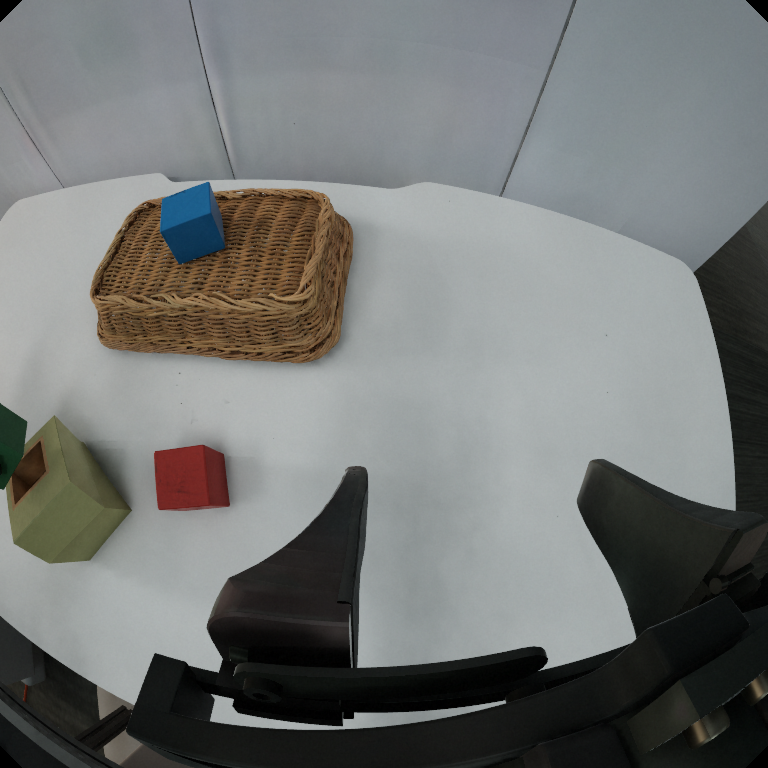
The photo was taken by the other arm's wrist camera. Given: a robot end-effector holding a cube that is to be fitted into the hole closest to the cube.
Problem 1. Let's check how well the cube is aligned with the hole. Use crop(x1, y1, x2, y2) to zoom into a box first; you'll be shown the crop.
crop(0, 390, 130, 520)
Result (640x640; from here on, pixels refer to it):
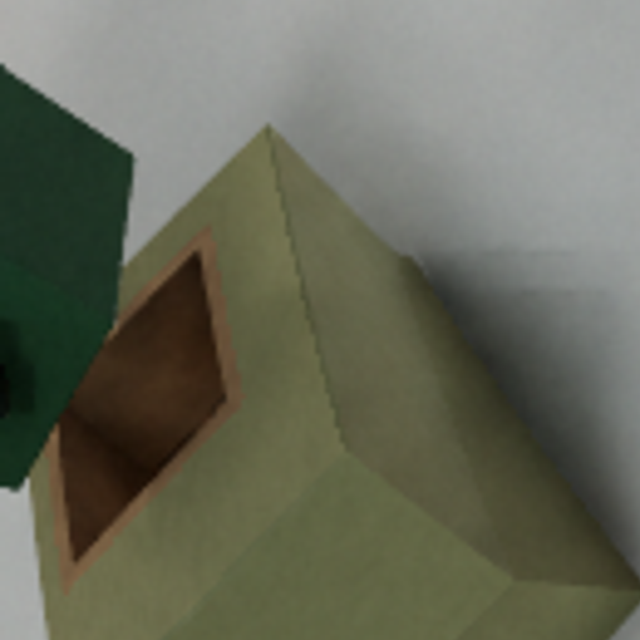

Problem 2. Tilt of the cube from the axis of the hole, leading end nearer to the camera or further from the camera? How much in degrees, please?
11.2° nearer

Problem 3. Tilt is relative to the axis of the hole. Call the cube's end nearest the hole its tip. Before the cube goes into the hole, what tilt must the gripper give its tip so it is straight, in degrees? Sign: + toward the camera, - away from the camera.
-11.2°

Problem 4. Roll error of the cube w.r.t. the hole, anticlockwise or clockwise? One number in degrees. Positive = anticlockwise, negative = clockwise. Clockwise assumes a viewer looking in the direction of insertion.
-9.6

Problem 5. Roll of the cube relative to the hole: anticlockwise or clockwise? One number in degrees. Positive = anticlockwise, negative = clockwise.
-9.6

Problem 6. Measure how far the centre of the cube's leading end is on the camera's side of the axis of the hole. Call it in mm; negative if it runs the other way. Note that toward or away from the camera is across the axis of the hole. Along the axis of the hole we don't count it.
0

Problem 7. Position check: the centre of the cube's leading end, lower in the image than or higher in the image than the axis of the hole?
Higher

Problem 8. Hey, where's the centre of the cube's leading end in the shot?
(74, 322)

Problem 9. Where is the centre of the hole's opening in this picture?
(134, 400)

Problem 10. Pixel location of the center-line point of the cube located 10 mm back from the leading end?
(33, 297)

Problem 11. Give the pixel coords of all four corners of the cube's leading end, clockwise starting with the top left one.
(138, 154), (118, 324), (18, 498), (38, 320)

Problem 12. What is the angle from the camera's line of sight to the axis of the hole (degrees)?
63.1

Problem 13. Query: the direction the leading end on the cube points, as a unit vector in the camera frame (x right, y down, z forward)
[0.32, 0.53, 0.79]

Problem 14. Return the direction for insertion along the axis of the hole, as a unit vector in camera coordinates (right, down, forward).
[0.09, 0.67, 0.74]

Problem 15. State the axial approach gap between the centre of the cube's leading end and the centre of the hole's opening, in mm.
21

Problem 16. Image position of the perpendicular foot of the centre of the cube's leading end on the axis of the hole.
(63, 339)

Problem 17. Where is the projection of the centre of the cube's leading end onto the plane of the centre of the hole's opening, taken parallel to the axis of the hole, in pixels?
(145, 384)
